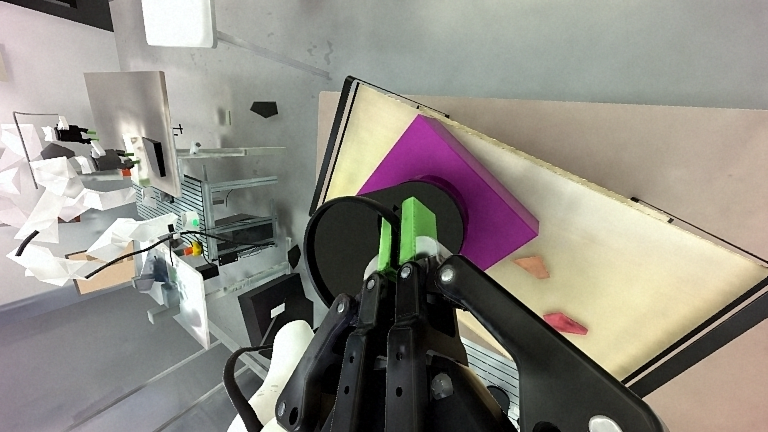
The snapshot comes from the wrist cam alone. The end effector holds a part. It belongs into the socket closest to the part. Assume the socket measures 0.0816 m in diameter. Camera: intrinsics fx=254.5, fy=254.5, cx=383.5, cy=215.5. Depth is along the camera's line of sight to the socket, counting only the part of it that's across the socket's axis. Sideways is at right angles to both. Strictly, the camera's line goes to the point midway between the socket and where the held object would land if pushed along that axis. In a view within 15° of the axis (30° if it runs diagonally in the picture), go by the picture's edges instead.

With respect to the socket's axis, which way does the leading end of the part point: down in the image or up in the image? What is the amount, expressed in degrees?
up, 1°

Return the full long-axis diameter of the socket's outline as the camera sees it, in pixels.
83 px

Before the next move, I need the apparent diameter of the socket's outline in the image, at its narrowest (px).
75 px

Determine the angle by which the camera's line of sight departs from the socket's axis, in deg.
25°

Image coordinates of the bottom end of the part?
(421, 225)

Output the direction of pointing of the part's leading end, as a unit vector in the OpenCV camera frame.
[0.51, -0.21, 0.83]

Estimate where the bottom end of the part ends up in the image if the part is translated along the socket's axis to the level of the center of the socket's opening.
(433, 218)

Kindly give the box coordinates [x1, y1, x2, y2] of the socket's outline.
[390, 174, 468, 255]

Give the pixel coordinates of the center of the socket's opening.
(426, 216)

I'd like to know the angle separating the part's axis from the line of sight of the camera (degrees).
27°

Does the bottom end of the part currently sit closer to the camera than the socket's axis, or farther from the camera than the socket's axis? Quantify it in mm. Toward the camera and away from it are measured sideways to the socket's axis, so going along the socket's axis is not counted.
closer, 5.5 mm

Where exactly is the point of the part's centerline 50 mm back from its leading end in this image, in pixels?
(393, 242)

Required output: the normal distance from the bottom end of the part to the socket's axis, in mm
7.1 mm
